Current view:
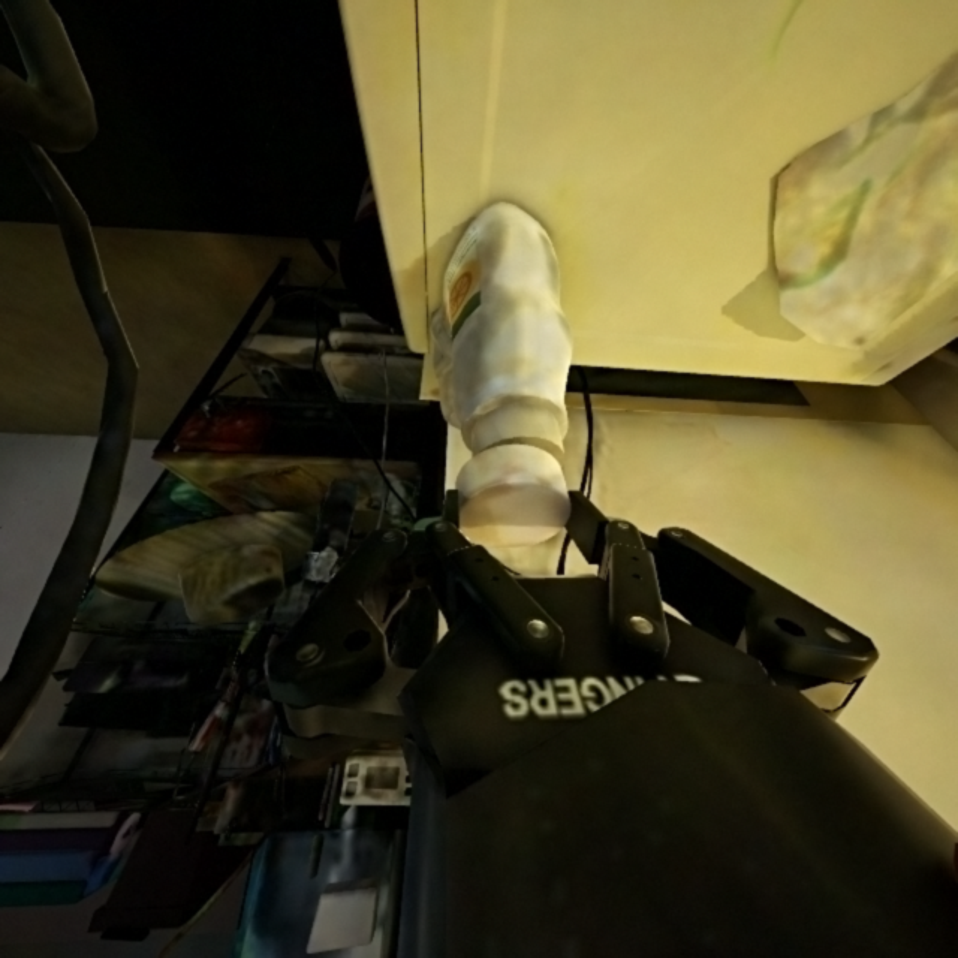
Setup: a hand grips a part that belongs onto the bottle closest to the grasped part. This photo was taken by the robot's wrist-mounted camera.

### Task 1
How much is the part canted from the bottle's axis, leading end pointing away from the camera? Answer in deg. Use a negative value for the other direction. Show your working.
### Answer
If it were straight, the part would be seen about 60° from end-on
It's seen about 49° from end-on
Its back end leans 60 - 49 = 11° toward the camera, so its leading end points away from the camera
Answer: +11

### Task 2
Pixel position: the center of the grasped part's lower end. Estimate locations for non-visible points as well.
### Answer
(508,482)

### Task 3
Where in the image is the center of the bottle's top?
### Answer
(518,465)

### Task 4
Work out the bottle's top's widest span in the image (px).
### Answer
93

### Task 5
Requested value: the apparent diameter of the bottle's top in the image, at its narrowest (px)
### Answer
50

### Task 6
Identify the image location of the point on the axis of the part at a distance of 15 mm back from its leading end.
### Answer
(511,503)

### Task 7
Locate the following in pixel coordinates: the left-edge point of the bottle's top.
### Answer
(472,470)

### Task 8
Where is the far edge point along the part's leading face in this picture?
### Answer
(512,513)

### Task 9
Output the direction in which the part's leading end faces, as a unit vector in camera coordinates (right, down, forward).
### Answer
[-0.04, -0.73, 0.68]

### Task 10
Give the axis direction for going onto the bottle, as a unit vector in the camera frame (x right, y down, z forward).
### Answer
[-0.03, -0.85, 0.52]

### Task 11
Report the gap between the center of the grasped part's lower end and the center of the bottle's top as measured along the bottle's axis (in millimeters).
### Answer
11.4

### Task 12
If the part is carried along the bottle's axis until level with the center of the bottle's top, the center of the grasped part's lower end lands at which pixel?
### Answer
(506,466)

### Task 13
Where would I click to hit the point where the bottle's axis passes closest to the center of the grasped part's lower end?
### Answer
(520,482)
